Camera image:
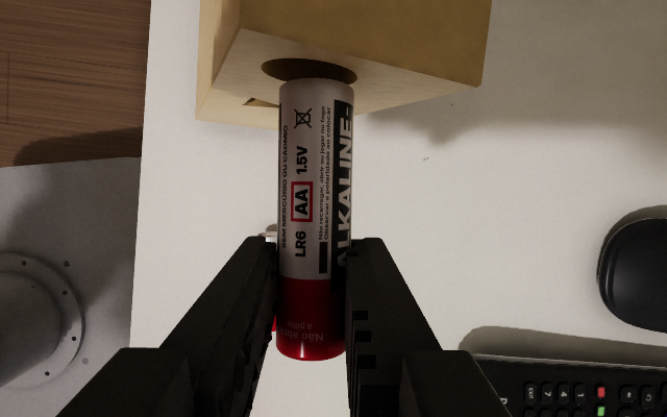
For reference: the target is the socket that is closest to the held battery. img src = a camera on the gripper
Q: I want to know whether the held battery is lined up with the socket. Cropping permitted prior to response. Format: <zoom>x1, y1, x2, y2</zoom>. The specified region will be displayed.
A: <zoom>160, 0, 520, 360</zoom>
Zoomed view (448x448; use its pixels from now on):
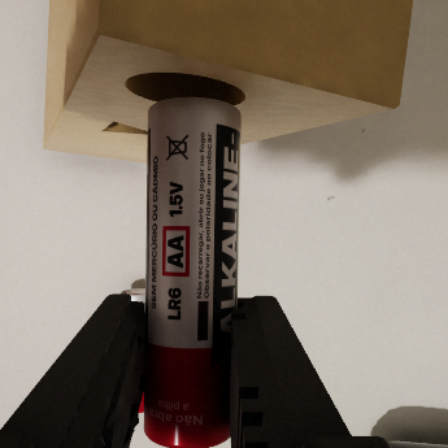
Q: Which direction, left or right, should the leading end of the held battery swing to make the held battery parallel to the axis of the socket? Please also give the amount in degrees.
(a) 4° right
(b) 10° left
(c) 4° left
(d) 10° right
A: a
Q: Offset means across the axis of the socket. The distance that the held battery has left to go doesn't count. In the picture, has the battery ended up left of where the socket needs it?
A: No
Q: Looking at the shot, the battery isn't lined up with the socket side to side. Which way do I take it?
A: Left
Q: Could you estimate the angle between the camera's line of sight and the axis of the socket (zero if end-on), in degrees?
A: 75°
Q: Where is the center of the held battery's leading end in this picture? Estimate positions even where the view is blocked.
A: [194, 110]
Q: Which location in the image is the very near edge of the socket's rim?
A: [186, 73]
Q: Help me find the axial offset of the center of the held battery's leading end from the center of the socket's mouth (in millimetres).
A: 2.4 mm
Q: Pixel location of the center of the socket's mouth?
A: [185, 92]
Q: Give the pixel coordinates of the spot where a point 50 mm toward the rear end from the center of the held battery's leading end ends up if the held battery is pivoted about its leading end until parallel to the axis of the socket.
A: [169, 424]
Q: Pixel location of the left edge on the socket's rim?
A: [125, 85]
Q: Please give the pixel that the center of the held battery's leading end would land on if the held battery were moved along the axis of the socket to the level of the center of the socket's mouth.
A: [196, 93]
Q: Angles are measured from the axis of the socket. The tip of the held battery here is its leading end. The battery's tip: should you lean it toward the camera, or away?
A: toward
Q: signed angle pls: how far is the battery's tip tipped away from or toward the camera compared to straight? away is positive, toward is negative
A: +5°
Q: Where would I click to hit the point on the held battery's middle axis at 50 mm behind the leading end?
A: [189, 436]
